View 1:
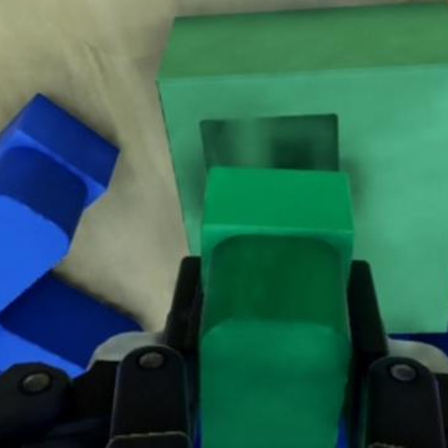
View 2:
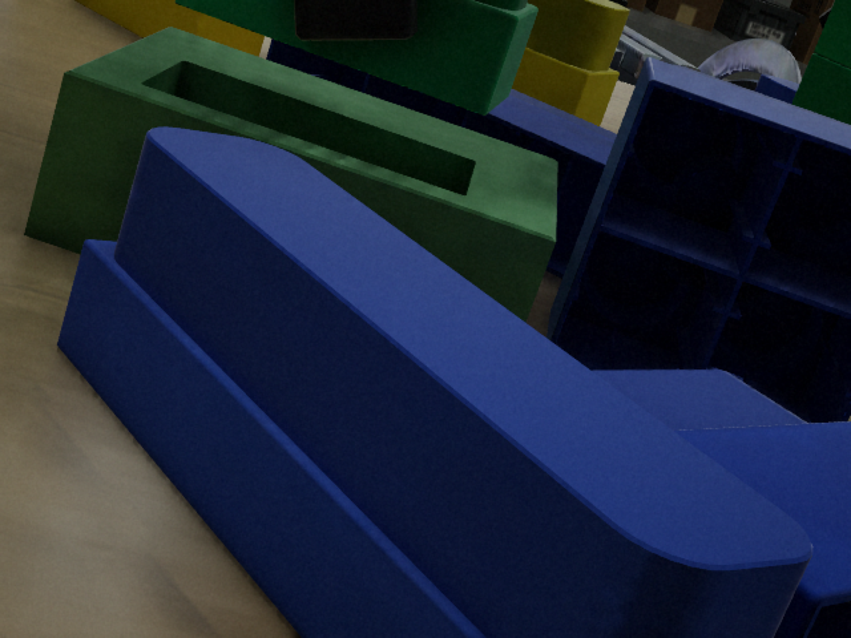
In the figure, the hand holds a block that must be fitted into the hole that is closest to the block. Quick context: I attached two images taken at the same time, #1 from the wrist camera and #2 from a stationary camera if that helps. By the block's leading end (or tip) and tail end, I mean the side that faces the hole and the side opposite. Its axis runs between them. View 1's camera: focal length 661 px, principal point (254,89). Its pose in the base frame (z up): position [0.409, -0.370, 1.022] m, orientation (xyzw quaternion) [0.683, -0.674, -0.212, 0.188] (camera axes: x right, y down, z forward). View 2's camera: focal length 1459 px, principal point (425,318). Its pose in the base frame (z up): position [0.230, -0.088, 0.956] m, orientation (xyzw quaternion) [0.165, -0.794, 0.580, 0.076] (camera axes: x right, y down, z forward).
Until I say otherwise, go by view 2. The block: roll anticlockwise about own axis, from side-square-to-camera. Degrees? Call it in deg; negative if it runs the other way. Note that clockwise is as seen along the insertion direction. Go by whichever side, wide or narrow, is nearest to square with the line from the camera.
-12.0
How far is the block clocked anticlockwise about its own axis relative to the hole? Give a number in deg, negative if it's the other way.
-6.5
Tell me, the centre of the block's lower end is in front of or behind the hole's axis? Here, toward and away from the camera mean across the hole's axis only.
in front
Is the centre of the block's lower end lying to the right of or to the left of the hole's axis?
right
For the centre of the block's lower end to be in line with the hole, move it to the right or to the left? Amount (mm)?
left, 1.5 mm
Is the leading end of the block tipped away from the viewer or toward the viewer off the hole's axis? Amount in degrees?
toward, 0.2 degrees
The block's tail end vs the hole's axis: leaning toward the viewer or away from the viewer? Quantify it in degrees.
away, 0.2 degrees
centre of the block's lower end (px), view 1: (272,266)
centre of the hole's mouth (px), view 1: (276,216)
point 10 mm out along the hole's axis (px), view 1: (276,244)
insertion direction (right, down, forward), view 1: [0.04, -0.54, 0.84]
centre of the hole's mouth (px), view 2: (317,124)
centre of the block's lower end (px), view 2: (347,51)
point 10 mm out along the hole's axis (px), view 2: (331,77)
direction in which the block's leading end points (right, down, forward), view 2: [-0.31, 0.90, 0.31]
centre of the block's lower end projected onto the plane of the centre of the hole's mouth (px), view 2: (324,128)
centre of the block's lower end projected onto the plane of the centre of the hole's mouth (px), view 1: (273,221)
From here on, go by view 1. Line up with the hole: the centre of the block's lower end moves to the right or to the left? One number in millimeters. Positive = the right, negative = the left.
+1.0
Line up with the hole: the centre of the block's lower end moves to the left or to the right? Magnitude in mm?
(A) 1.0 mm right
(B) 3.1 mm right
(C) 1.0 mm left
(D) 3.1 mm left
A
